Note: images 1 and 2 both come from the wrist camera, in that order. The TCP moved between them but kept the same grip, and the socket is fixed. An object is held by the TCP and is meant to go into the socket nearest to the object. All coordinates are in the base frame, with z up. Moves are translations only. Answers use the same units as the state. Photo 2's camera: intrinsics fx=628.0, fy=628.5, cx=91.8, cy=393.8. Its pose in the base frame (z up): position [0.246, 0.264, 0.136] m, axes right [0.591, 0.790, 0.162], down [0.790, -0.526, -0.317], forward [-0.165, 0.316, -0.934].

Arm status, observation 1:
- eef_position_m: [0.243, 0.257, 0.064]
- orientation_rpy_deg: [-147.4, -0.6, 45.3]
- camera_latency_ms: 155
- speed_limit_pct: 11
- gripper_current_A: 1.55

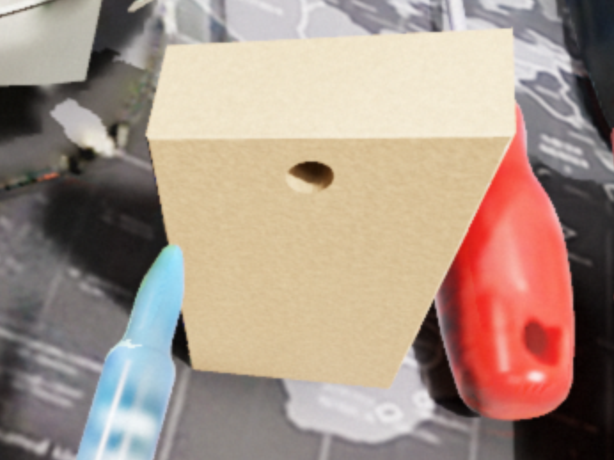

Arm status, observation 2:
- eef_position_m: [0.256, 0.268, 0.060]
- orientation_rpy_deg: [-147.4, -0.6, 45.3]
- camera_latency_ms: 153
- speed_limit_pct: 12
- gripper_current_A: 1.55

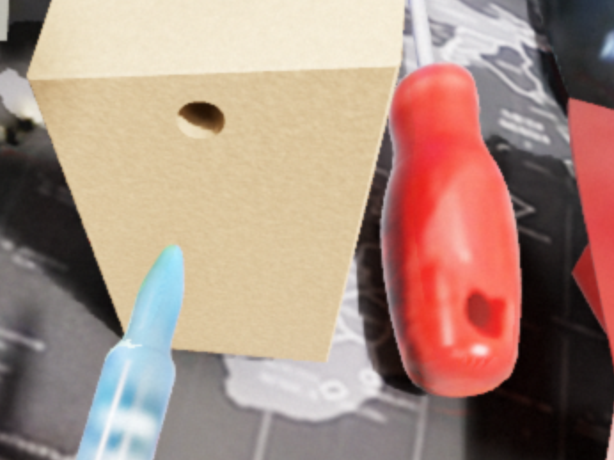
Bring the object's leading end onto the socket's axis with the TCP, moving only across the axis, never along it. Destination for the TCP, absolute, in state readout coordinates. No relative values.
[0.256, 0.268, 0.060]
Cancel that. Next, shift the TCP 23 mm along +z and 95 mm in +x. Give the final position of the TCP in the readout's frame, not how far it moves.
[0.351, 0.268, 0.083]
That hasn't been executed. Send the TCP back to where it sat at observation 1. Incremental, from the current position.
[-0.013, -0.011, 0.004]
